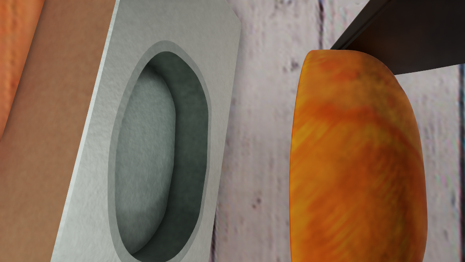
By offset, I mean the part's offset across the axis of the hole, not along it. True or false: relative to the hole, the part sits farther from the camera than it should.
False
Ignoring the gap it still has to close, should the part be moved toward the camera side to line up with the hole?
No
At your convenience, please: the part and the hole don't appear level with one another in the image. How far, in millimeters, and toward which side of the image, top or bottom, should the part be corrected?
Toward the top, 4.6 mm
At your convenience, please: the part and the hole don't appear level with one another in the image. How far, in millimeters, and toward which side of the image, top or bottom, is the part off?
Toward the bottom, 4.6 mm
